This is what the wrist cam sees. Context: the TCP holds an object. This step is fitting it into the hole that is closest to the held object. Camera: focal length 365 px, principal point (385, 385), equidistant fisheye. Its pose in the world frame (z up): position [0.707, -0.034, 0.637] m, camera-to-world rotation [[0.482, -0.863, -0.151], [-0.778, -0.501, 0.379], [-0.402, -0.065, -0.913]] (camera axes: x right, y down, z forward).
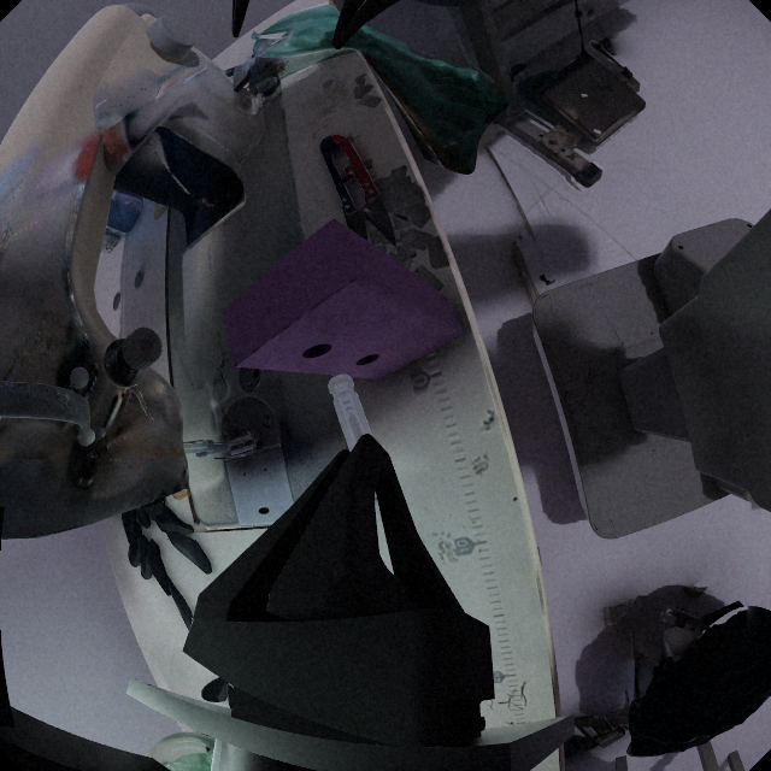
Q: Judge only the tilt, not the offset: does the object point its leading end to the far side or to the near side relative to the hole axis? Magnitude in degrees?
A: 0.2° to the far side
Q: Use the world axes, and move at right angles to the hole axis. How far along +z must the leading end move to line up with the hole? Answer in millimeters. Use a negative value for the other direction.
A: 3.7
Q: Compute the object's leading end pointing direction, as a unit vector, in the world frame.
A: [0.59, 0.81, -0.01]
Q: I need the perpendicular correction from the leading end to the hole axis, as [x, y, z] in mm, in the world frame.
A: [-2.6, 1.9, 3.7]
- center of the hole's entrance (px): (317, 351)
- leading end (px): (338, 377)
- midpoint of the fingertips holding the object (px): (364, 451)
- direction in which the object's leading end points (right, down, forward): [-0.34, -0.91, 0.22]
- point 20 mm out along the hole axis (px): (332, 397)
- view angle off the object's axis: 73.5°
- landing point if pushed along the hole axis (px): (328, 349)
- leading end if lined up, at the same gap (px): (326, 380)
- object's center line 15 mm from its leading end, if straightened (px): (350, 413)
